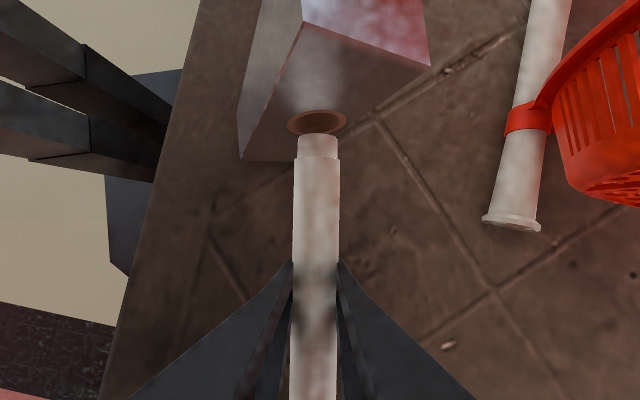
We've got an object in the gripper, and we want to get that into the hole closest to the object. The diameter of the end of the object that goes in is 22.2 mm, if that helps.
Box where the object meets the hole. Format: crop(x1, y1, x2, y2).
crop(220, 30, 480, 290)
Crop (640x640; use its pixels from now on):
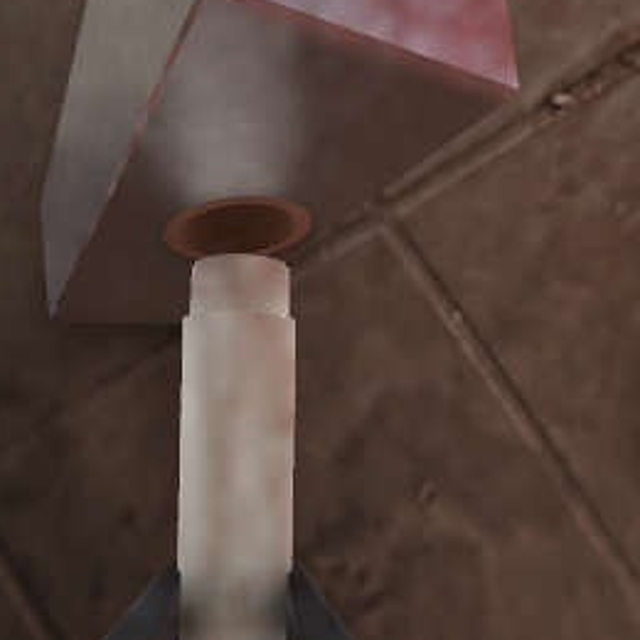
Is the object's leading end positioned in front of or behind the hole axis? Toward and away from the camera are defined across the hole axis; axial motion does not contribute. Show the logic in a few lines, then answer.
Leading end at (240,266), hole at (237,232)
Gap along the axis ≈ 8.1 mm
Pushed straight in, it lands at (236,226)
Its miss has a component of 6.2 px toward the viewer
Scale that way ≈ 2.13 px/mm
Offset = 6.2 / 2.13 = 2.9 mm
Answer: in front
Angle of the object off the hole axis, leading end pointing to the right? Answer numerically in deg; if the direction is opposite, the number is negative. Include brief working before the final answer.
Leading end at (240,266)
50 mm back along its center line: (235,518)
If it were straight, that would be at (267,522)
The difference has a component of 32.2 px to the left
At about 5.12 px/mm, that's 32.2 / 5.12 = 6.3 mm
Its rear end leans asin(6.3 / 50) = 7° that way, so its leading end points to the right
Answer: 7
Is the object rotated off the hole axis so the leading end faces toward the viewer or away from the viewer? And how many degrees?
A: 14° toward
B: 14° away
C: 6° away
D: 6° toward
D
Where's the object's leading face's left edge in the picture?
(192,265)
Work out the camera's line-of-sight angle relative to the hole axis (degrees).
67
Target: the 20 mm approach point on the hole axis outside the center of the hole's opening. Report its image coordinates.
(247,329)
